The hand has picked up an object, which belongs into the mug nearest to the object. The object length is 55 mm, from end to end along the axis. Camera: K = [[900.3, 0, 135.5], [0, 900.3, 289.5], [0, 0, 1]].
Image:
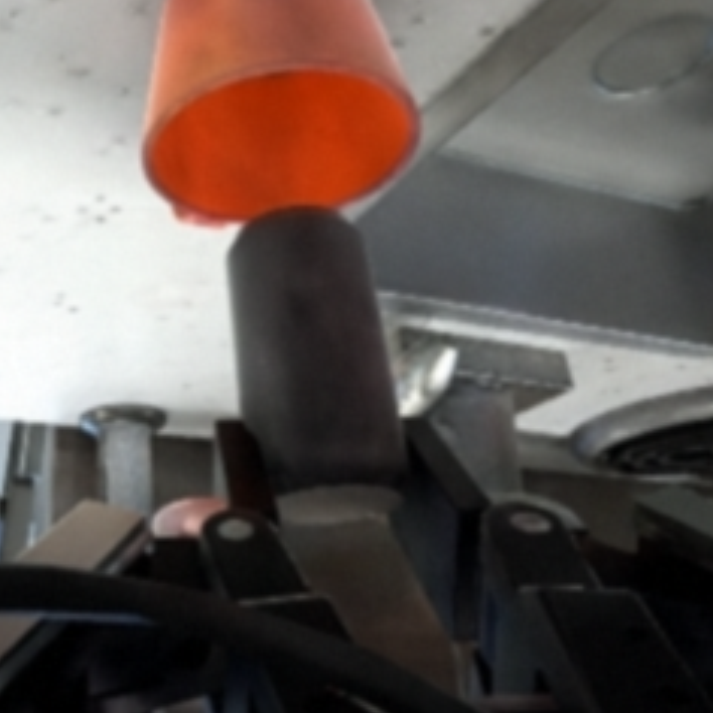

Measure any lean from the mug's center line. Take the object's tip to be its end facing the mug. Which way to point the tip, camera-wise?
Toward the camera.
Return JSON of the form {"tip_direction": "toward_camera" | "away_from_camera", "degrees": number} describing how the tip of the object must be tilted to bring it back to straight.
{"tip_direction": "toward_camera", "degrees": 3}
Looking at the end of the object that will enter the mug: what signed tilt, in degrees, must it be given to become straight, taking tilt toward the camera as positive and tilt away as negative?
3°
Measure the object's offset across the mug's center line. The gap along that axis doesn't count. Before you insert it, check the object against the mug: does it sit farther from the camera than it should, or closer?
Farther
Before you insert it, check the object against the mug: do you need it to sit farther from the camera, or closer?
Closer
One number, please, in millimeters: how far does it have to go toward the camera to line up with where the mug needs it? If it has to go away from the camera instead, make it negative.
+3 mm
